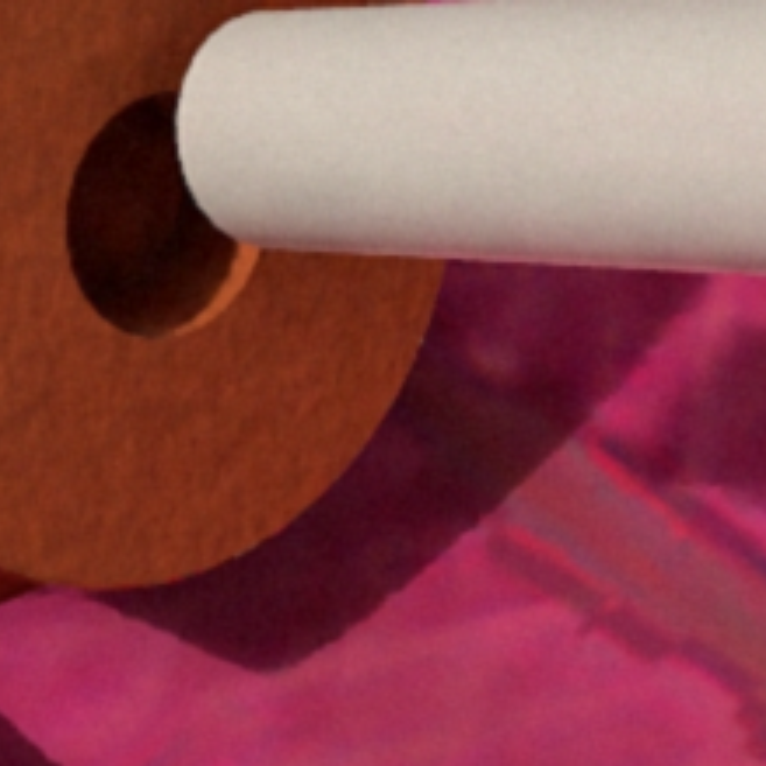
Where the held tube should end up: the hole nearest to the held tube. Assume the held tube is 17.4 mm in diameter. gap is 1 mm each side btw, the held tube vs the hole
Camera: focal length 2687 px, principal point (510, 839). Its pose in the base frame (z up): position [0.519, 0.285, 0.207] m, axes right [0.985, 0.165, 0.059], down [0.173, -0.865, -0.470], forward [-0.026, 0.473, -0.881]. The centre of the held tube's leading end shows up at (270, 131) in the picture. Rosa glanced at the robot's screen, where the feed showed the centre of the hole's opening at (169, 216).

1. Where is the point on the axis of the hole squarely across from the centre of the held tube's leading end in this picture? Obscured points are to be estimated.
(240, 238)
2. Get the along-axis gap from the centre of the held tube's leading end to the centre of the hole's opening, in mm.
9.3
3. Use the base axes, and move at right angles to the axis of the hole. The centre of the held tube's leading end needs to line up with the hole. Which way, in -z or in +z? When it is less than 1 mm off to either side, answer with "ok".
-z
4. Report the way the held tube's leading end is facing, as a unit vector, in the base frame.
[-0.72, 0.39, -0.57]
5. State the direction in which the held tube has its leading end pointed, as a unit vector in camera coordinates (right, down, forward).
[-0.68, -0.19, 0.71]
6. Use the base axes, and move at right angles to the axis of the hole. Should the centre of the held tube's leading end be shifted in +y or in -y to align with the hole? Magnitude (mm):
6.5 mm -y
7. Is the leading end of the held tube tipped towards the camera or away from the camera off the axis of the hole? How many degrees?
2° away
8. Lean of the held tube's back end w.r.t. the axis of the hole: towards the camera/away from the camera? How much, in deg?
2° towards
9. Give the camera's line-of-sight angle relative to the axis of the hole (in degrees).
37
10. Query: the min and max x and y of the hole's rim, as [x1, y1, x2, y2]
[65, 90, 267, 339]
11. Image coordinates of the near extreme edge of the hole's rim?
(69, 189)
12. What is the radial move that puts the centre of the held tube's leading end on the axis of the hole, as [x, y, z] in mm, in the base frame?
[-1.1, -6.5, -5.2]
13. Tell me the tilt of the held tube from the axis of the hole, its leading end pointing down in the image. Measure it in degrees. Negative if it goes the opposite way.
9
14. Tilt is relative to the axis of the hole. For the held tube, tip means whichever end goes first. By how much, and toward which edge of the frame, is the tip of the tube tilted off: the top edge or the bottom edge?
9° toward the bottom edge
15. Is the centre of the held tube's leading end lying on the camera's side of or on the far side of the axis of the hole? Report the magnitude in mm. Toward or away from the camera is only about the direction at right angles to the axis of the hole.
0.2 mm to the far side
